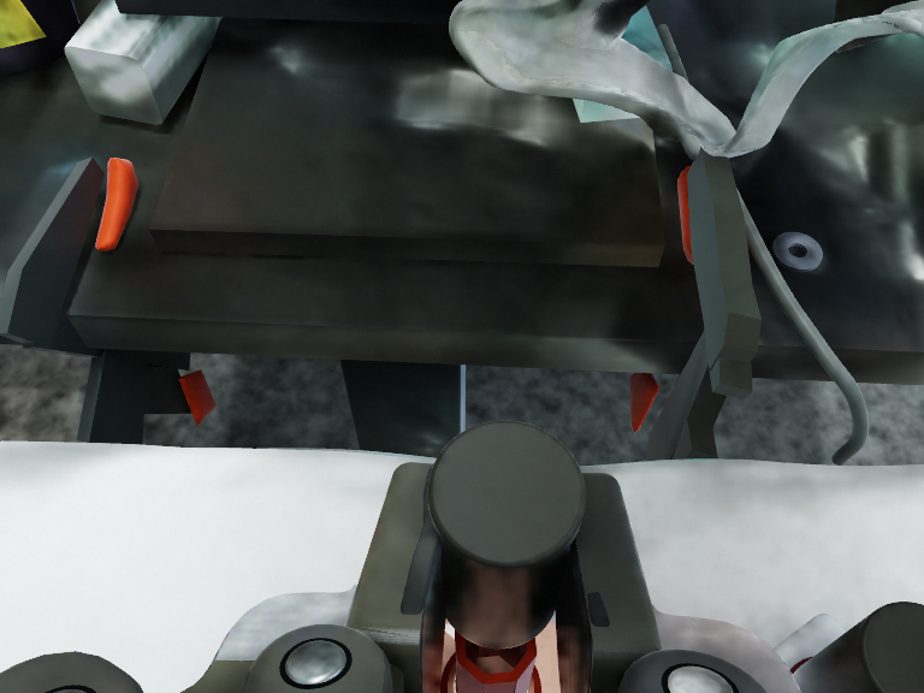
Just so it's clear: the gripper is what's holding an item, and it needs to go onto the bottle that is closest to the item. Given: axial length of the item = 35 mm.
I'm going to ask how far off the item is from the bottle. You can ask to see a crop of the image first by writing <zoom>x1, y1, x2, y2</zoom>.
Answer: <zoom>330, 373, 650, 693</zoom>
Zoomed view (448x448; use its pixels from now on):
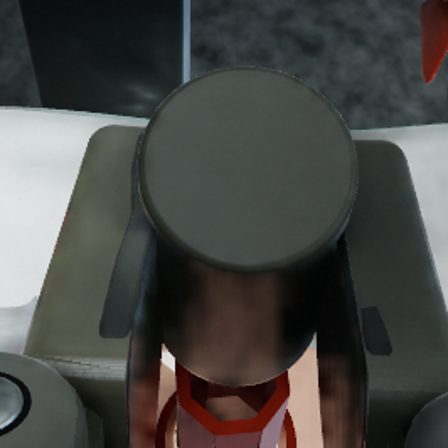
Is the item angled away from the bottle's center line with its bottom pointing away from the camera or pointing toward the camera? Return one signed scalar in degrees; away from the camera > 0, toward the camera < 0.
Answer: 1
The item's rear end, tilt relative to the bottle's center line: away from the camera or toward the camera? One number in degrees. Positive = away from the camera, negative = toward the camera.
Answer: -1
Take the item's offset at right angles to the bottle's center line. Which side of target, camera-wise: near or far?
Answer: Far.
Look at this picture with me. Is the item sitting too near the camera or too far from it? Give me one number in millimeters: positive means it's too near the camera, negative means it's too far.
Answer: -4.2 mm
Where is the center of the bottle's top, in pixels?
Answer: (232, 374)
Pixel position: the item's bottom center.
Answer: (235, 300)
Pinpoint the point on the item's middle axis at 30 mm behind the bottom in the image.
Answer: (245, 185)
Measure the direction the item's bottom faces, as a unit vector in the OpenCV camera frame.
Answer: [0.01, 0.54, 0.84]
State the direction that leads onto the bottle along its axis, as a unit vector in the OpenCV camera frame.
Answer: [0.01, 0.56, 0.83]
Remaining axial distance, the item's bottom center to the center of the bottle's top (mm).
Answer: Can't tell exactly when looking along the axis: roughly 0 to 15 mm. A look from the side would help.
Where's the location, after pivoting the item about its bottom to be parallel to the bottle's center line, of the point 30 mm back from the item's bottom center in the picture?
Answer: (246, 179)
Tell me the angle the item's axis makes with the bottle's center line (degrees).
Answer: 1°
